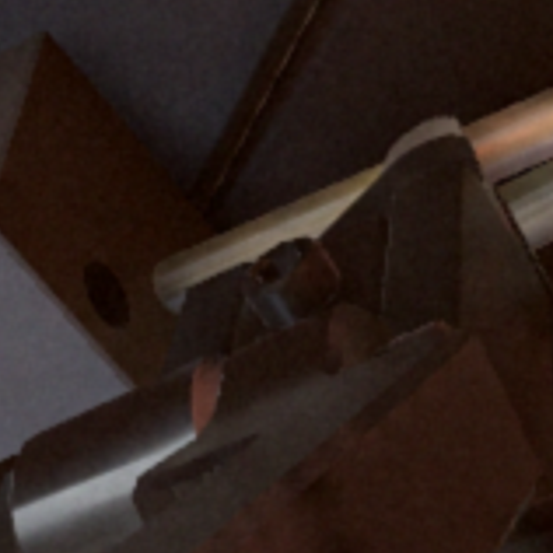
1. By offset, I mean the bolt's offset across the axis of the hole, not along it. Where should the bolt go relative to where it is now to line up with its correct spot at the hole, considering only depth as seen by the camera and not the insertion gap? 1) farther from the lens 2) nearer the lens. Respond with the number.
2
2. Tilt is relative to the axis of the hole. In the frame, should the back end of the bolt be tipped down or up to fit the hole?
up
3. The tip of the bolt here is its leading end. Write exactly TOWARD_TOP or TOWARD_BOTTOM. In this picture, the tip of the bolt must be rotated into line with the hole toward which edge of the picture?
TOWARD_BOTTOM
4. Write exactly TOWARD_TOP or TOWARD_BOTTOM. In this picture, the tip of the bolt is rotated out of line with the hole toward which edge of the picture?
TOWARD_TOP
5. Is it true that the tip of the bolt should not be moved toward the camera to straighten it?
No
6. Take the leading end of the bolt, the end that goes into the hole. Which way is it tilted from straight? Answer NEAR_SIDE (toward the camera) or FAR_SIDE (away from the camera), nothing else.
FAR_SIDE
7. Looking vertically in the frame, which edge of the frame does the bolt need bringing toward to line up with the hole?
The top edge
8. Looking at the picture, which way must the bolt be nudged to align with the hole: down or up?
Up
